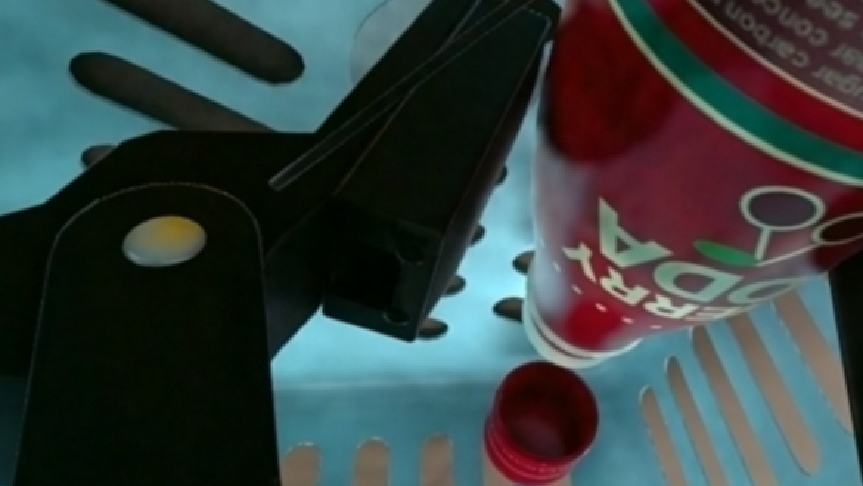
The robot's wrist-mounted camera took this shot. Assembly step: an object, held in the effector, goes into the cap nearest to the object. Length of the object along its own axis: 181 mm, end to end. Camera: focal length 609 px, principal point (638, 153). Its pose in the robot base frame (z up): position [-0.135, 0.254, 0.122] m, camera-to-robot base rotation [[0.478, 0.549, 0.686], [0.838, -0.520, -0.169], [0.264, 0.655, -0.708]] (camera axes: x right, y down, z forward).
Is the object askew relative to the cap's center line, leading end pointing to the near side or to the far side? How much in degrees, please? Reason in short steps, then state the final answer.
If it were straight, the object would be seen about 41° from end-on
It's seen about 23° from end-on
Its back end leans 41 - 23 = 18° to the near side, so its leading end points to the far side
Final answer: 18 degrees to the far side

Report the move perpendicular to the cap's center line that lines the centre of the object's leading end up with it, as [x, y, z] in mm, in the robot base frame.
[2.3, 1.8, 6.2]

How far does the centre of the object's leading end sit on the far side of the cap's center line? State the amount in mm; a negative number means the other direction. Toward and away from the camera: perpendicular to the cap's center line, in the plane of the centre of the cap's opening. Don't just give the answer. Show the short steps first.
Leading end at (576, 313), cap at (548, 408)
Gap along the axis ≈ 38.6 mm
Pushed straight in, it lands at (535, 389)
Its miss has a component of 10.1 px to the far side
Scale that way ≈ 3.05 px/mm
Offset = 10.1 / 3.05 = 3.3 mm
Final answer: 3.3

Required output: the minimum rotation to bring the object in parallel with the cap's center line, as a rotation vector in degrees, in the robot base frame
[-13, -10, -7]
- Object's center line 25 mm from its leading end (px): (601, 278)
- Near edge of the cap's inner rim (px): (525, 452)
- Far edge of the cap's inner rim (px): (568, 371)
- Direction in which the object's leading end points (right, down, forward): [-0.32, 0.53, 0.78]
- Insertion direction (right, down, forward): [-0.37, 0.75, 0.55]
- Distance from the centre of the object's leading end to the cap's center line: 6.8 mm
